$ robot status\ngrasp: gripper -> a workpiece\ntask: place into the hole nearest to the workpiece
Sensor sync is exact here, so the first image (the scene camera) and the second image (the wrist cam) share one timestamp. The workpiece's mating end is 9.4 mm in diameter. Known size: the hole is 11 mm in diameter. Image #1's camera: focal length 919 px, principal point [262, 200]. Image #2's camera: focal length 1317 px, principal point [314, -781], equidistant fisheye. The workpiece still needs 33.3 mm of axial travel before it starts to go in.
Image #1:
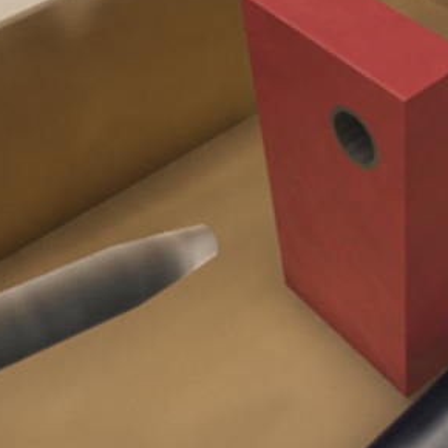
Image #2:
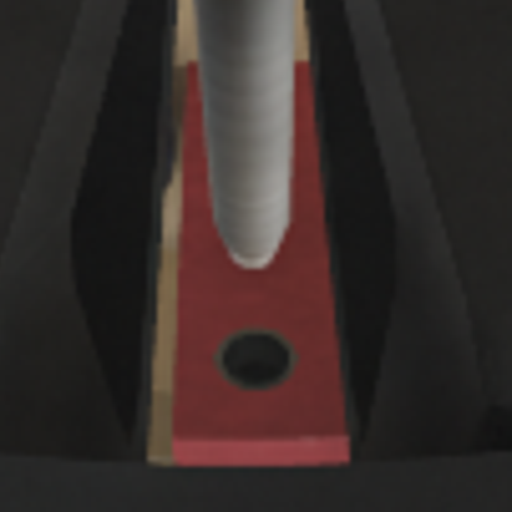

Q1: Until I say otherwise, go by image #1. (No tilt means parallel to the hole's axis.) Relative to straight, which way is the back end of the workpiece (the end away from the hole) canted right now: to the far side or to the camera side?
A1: Camera side
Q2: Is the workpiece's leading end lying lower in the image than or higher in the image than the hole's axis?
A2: Lower
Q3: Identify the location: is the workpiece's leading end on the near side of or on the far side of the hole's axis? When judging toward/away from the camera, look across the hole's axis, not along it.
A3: Far side
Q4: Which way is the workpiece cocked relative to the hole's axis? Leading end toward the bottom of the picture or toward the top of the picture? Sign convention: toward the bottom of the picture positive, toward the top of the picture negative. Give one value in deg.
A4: 8
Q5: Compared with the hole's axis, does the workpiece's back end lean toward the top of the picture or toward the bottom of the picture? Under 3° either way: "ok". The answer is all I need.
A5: Up
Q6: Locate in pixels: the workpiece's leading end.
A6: [208, 240]
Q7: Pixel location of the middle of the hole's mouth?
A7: [353, 137]
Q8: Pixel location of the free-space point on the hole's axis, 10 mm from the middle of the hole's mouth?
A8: [311, 164]
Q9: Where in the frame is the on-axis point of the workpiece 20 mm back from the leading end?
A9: [105, 284]
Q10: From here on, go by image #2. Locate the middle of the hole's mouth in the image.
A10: [255, 358]
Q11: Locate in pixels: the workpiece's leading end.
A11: [252, 253]
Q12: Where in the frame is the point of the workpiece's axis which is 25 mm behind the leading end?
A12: [250, 196]
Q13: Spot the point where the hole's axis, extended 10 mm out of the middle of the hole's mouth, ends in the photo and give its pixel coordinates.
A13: [254, 332]
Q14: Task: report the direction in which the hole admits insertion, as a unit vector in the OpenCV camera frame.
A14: [-0.01, 0.98, 0.21]
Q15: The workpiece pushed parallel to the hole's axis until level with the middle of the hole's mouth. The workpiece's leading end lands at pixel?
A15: [257, 348]
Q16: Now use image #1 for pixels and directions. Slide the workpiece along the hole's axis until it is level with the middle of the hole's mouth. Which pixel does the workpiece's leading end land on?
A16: [353, 146]
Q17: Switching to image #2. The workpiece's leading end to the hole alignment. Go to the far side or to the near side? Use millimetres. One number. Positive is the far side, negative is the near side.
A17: -2.2
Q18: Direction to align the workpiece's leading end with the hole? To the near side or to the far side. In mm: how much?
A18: 2.2 mm to the near side
